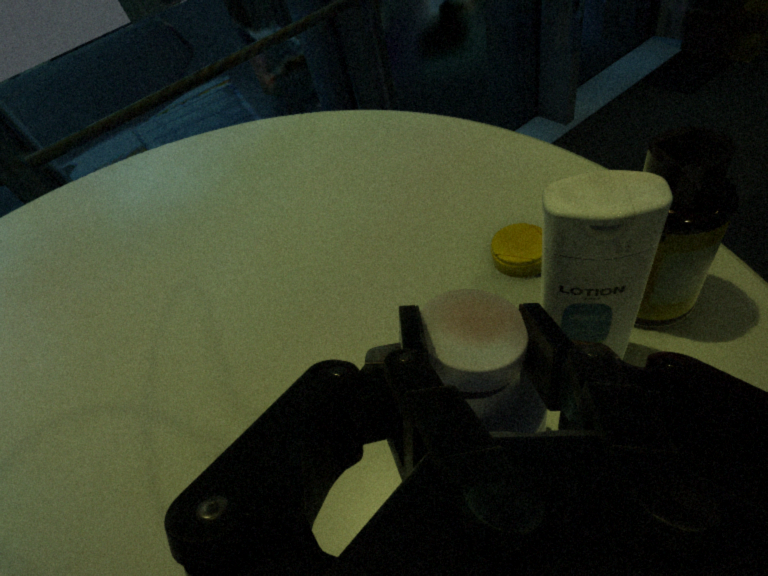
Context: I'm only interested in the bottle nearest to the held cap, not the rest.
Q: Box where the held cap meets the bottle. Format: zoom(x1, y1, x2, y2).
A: zoom(400, 290, 570, 460)
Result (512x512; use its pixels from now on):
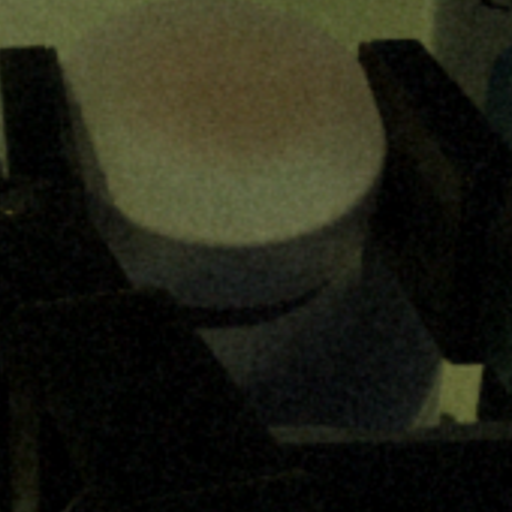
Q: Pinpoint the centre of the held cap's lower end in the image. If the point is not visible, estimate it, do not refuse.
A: (207, 174)
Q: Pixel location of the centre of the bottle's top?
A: (216, 204)
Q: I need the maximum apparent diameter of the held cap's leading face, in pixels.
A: 331 px
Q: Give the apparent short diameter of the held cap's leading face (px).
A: 248 px
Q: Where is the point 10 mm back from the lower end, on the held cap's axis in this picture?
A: (215, 119)
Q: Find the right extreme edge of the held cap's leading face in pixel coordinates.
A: (371, 170)
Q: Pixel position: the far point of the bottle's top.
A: (197, 95)
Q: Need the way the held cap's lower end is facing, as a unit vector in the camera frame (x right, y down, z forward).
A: [0.04, 0.74, 0.68]
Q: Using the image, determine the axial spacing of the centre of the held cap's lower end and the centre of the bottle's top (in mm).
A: 6.8 mm
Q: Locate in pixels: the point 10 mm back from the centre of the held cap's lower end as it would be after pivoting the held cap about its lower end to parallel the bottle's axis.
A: (199, 127)
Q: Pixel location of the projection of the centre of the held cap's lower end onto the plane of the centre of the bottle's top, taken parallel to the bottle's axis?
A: (213, 203)
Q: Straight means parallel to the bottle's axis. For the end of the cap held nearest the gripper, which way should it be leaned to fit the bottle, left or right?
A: left
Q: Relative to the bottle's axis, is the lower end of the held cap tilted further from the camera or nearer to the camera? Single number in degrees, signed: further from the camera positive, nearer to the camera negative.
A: -6
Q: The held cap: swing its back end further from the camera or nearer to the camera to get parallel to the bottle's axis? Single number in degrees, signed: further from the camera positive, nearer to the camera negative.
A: -6
